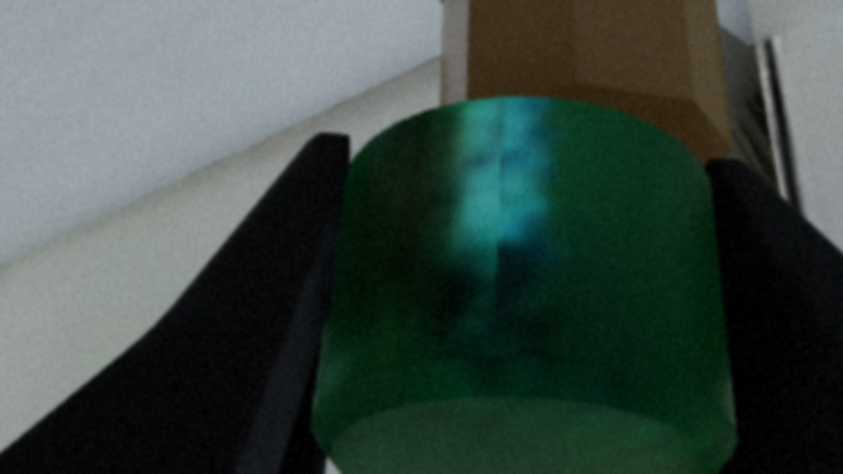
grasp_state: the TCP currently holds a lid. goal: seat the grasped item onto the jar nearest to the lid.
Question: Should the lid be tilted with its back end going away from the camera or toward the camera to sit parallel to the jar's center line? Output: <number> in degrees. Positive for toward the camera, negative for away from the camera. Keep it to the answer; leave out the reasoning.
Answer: -7
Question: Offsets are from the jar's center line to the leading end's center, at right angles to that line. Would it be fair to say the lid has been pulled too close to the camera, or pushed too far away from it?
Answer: pulled
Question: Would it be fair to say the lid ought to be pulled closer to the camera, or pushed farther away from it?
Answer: pushed
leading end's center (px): [526, 204]
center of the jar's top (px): [583, 157]
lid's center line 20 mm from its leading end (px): [526, 430]
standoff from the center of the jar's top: 0.006 m
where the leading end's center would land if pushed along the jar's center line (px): [525, 142]
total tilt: 7 degrees
